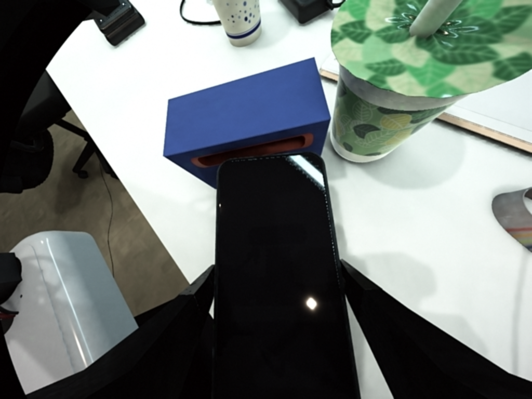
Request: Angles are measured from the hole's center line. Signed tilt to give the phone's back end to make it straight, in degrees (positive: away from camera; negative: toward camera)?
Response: -3°

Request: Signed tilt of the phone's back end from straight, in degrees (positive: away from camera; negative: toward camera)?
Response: +3°

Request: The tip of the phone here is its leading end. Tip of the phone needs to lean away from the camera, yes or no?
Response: Yes

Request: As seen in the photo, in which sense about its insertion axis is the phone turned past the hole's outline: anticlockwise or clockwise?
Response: clockwise

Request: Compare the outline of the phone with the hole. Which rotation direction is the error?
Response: Clockwise

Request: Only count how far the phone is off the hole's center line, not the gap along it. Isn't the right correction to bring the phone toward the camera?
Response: Yes

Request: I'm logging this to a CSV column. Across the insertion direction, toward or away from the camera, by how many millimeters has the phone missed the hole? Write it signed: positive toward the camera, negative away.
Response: -2

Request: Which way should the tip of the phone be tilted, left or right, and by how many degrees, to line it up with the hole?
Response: Left, 3 degrees

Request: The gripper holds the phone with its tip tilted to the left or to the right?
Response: The tip is tilted to the right.

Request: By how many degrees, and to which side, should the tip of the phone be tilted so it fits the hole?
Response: 3° to the left

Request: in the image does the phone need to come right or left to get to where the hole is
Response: left

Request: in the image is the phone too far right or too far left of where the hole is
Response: too far right

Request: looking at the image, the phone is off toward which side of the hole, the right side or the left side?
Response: the right side
